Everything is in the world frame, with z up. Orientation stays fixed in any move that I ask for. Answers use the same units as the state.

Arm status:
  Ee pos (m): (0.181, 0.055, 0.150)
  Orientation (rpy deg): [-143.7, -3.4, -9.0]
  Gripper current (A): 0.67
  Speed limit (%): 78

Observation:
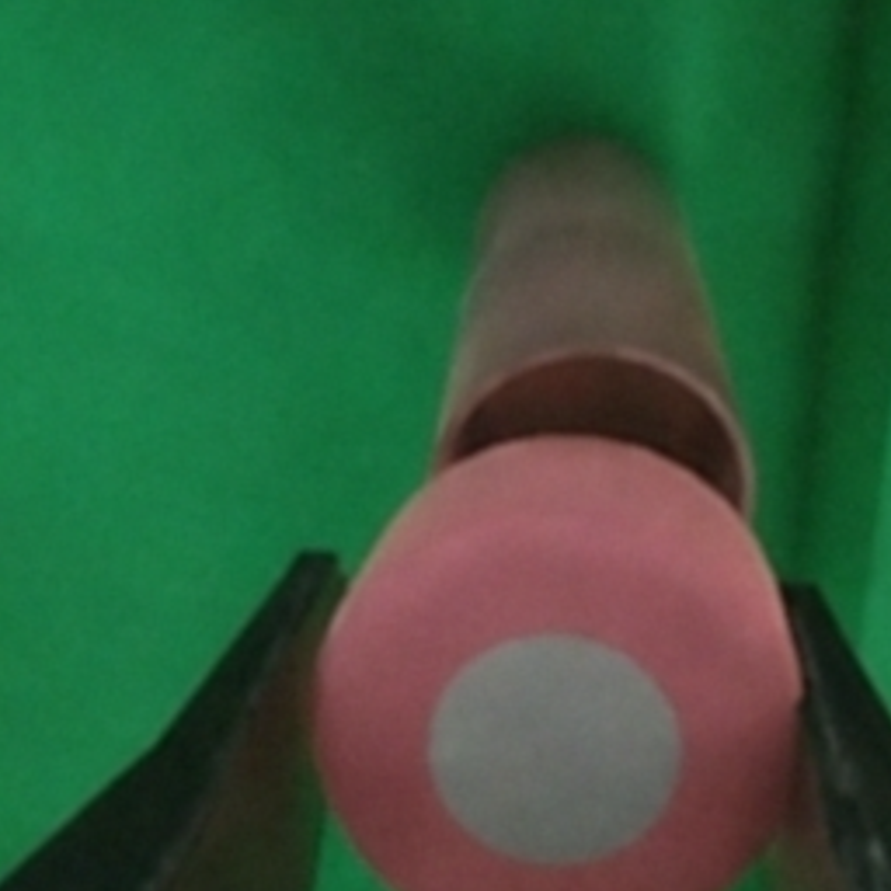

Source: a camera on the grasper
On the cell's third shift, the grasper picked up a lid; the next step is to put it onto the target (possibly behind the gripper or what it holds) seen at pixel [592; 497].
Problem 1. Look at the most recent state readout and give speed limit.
78%
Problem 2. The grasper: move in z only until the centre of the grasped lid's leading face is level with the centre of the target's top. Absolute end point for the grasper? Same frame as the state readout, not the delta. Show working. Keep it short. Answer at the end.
Now at (0.181, 0.055, 0.150)
Move by (0.000, 0.000, -0.035)
x: 0.181 + 0.000 = 0.181
y: 0.055 + 0.000 = 0.055
z: 0.150 - 0.035 = 0.115
Final answer: (0.181, 0.055, 0.115)
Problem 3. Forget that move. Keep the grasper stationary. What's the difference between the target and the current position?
(0.000, 0.000, 0.000)
